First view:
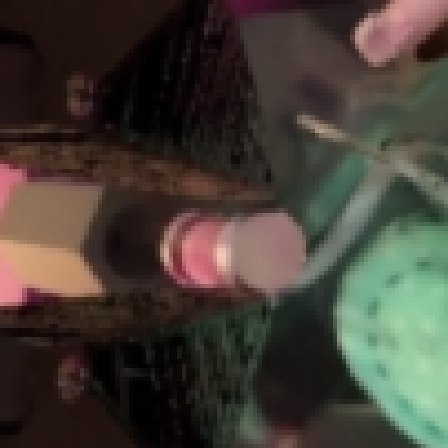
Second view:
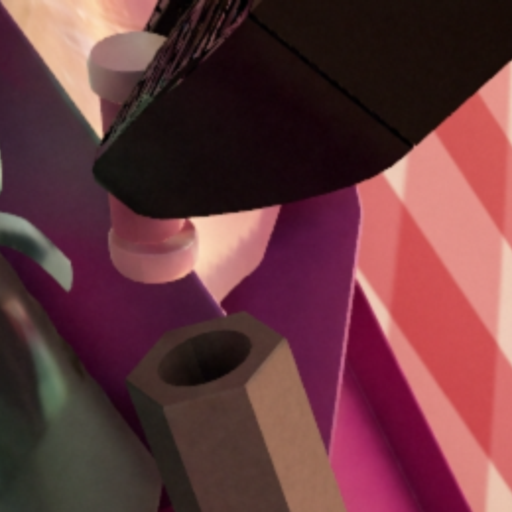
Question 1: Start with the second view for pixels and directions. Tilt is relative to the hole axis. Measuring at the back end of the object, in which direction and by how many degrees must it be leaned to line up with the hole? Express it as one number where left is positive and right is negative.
+15°
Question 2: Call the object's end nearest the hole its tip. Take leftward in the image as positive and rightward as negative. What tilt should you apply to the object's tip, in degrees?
-15°
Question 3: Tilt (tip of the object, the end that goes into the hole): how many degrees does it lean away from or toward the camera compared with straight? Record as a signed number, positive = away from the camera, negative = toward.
6°
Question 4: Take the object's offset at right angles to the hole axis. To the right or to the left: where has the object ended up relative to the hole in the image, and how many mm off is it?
To the left, 1.8 mm
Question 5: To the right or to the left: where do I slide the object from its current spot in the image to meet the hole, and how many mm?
To the right, 1.8 mm
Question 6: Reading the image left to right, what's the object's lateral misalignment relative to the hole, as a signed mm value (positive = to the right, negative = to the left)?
-1.8 mm
